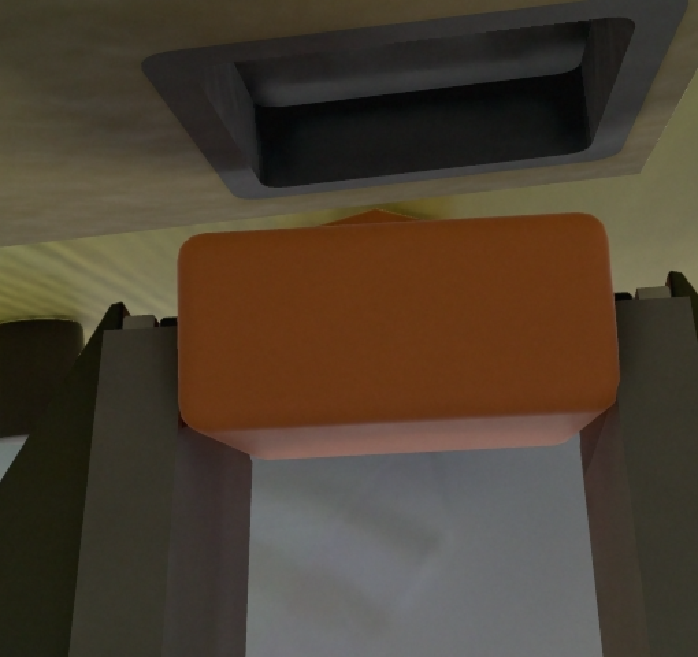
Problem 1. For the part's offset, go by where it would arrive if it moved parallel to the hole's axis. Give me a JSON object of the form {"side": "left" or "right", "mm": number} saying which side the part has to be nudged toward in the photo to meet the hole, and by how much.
{"side": "right", "mm": 3}
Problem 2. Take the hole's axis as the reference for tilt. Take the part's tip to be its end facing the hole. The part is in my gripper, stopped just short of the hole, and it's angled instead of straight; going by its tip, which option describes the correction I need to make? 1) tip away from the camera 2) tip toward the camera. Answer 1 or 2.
2
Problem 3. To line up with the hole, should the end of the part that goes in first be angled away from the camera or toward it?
toward
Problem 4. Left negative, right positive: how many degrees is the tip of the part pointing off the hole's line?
3°
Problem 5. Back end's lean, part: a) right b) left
b
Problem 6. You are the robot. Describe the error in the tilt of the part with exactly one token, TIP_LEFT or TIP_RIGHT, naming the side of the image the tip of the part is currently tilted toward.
TIP_RIGHT
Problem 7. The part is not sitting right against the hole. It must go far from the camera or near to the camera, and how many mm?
Far from the camera, by 4 mm.
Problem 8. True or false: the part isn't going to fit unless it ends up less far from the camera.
False
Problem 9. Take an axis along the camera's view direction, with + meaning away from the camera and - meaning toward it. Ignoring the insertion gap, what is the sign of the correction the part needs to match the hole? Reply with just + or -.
+
